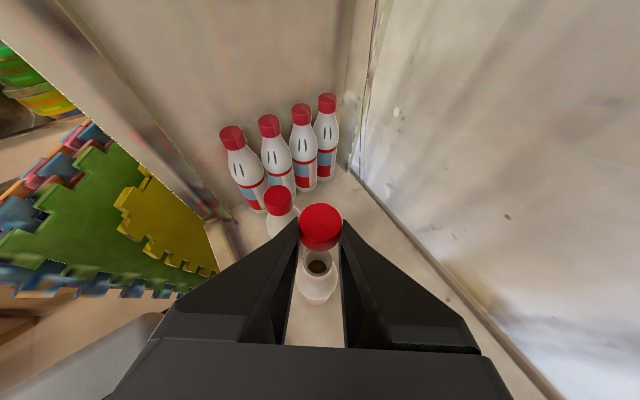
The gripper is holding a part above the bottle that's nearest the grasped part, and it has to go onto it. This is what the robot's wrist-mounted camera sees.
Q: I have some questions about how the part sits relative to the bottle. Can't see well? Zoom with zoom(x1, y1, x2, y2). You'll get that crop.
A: zoom(270, 210, 370, 310)
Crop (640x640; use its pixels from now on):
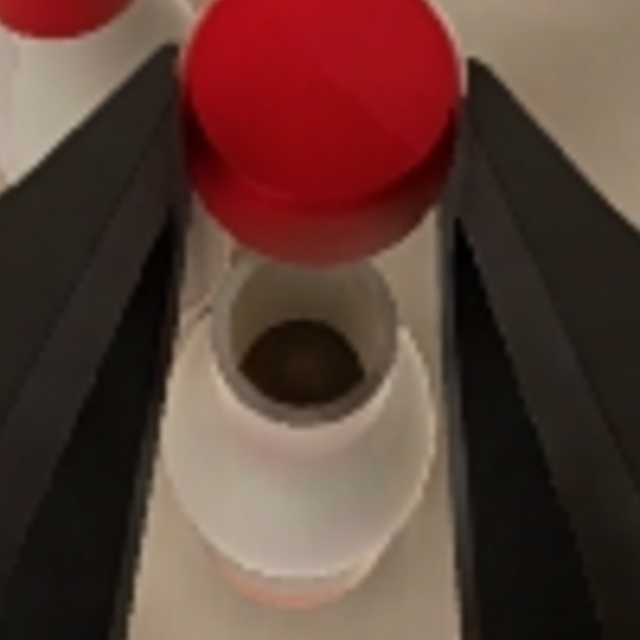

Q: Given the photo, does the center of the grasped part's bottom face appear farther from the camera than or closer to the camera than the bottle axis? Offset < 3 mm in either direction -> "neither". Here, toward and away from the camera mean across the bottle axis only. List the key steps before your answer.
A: Bottom at (318, 134), bottle at (304, 326)
Gap along the axis ≈ 32.8 mm
Pushed straight on, it lands at (311, 244)
Its miss has a component of 82.6 px farther from the camera
Scale that way ≈ 8.79 px/mm
Offset = 82.6 / 8.79 = 9.4 mm
So: Farther

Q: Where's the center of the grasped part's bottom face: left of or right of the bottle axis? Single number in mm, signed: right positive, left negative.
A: +0.2

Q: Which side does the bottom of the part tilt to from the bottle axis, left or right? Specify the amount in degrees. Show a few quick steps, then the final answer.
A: Bottom at (318, 134)
10 mm back along its center line: (321, 91)
If it were straight, that would be at (321, 89)
The difference has a component of 0.0 px right
At about 11.61 px/mm, that's 0.0 / 11.61 = 0.0 mm
Its top leans asin(0.0 / 10) = 0° that way
So: 0°

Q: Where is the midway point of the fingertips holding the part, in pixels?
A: (319, 100)

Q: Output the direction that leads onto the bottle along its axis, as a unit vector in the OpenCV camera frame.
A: [-0.03, 0.52, 0.85]

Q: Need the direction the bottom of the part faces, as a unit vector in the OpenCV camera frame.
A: [-0.03, 0.51, 0.86]
